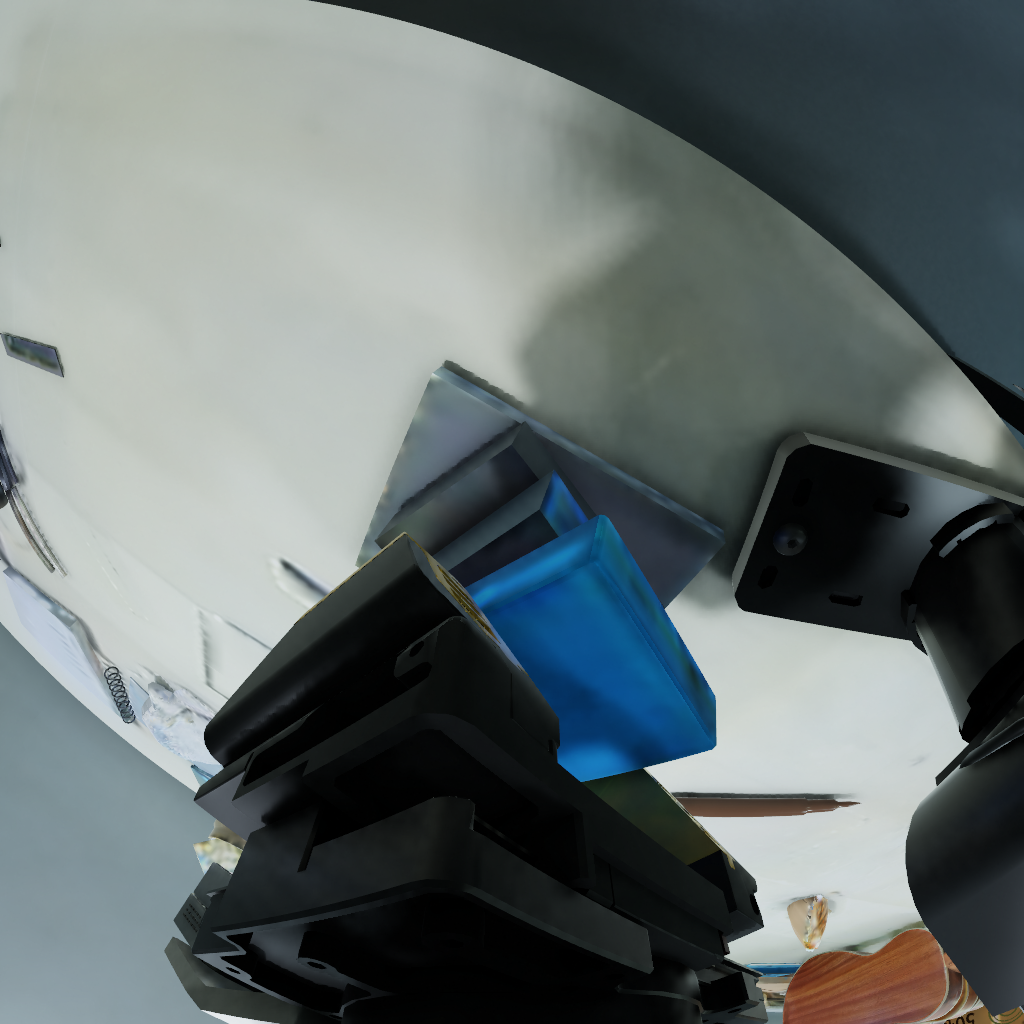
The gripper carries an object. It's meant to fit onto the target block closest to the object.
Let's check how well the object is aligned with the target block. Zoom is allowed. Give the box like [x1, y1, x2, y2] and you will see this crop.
[150, 300, 740, 890]
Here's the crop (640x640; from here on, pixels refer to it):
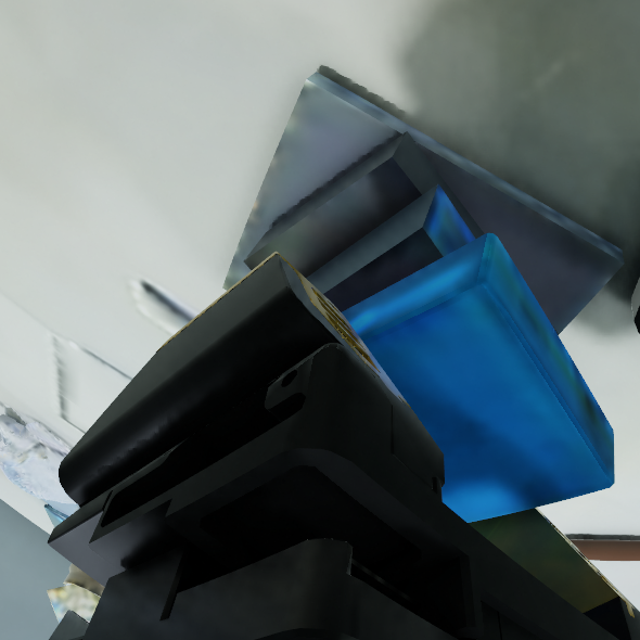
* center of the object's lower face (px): (406, 403)
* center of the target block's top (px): (394, 374)
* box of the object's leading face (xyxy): [214, 229, 629, 501]
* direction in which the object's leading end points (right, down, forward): [0.25, -0.50, 0.83]
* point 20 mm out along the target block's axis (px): (376, 425)
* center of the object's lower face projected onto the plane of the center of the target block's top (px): (417, 369)
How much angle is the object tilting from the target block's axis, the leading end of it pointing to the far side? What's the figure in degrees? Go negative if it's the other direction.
0
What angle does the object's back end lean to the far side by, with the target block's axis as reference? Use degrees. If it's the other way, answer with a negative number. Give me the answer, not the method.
0
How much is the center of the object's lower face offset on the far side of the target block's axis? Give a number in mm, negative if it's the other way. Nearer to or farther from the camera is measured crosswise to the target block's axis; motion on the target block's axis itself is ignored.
-5
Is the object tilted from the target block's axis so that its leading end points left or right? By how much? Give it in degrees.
right, 1 degree
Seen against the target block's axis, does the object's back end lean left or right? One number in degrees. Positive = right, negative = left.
-1
